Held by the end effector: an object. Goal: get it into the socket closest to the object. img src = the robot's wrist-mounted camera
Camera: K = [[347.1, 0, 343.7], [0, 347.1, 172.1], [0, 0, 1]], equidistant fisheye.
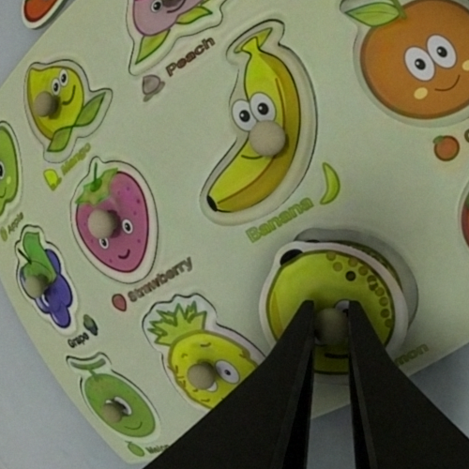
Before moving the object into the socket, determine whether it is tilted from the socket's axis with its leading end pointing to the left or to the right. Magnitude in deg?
left, 1°

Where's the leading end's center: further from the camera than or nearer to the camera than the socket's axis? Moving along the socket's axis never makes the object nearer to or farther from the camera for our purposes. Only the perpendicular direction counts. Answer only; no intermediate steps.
further

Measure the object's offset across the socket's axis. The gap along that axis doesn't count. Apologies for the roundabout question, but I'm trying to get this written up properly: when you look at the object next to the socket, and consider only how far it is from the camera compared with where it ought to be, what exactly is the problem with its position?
It's too far from the camera

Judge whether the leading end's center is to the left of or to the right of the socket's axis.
left

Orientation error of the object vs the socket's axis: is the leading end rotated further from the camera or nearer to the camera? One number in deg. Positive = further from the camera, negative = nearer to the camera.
10

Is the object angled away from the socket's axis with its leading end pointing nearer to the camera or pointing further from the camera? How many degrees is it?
further, 10°
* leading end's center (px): [332, 315]
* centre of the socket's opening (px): [347, 299]
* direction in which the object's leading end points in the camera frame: [-0.01, 0.14, 0.99]
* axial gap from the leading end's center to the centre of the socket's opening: 0.8 cm
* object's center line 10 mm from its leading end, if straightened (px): [331, 328]
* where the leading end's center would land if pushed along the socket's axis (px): [334, 306]
